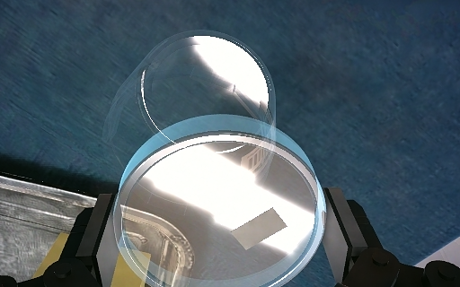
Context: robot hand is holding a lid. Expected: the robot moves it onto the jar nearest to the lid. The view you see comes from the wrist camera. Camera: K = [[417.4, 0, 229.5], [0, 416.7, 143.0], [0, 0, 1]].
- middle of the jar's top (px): (186, 152)
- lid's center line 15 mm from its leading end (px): (221, 228)
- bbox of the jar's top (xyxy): [107, 75, 268, 215]
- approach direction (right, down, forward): [0.08, -0.49, 0.87]
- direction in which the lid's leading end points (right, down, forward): [-0.07, -0.45, 0.89]
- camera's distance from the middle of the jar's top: 19.5 cm
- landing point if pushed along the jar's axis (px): (225, 172)
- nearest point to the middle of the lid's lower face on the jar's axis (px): (176, 184)

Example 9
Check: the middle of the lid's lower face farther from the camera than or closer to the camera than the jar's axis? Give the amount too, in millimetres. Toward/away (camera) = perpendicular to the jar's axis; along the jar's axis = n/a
farther, 5.4 mm

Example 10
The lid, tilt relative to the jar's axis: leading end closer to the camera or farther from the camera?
farther

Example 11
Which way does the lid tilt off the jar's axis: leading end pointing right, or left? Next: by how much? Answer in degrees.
left, 8 degrees

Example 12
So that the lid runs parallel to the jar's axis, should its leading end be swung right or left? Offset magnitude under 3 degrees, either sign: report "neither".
right
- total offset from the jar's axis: 20.4 mm
